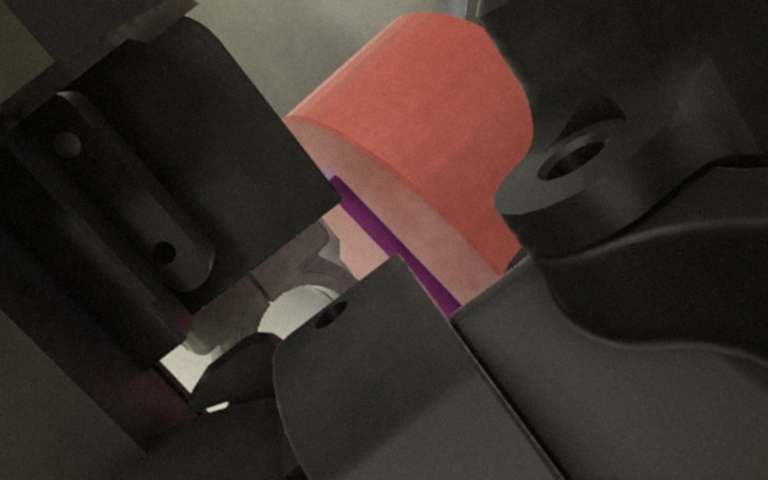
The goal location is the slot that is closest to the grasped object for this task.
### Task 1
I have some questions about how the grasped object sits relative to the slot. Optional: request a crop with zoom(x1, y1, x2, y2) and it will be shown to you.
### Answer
zoom(220, 0, 640, 420)
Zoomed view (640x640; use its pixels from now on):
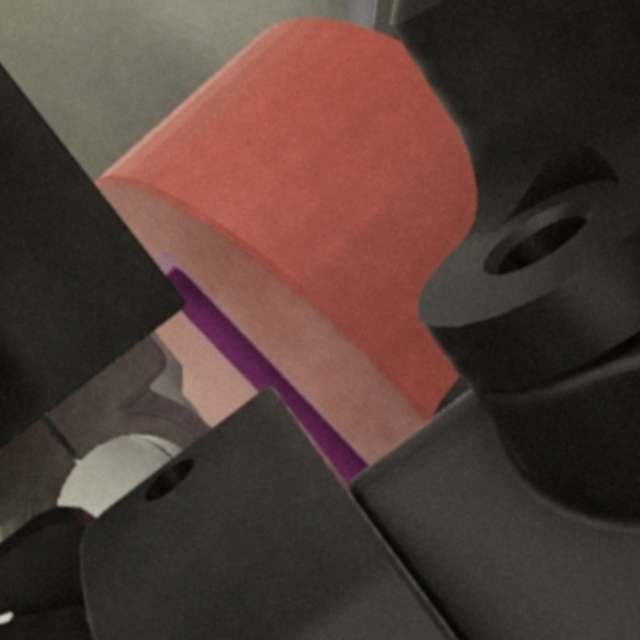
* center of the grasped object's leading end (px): [211, 427]
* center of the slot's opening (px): [288, 402]
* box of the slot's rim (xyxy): [157, 262, 430, 529]
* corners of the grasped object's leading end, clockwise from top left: [100, 307], [135, 300], [322, 545], [277, 535]
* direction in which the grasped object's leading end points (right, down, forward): [0.66, -0.64, 0.39]
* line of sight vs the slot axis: 77 deg
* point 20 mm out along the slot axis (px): [194, 498]
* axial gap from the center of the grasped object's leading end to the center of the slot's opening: 10.0 mm
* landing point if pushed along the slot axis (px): [257, 381]
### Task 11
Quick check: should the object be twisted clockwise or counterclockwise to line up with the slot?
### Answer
counterclockwise
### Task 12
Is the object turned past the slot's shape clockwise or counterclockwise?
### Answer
clockwise
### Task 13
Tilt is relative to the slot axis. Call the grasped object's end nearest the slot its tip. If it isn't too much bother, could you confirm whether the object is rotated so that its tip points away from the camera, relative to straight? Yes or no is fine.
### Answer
Yes
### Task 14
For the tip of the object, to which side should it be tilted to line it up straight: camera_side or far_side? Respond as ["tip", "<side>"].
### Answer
["tip", "camera_side"]
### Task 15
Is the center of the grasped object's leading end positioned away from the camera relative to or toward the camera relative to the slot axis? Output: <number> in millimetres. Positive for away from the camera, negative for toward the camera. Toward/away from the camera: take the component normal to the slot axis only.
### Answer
4.5
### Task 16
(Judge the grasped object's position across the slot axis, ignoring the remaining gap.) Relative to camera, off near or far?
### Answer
Far
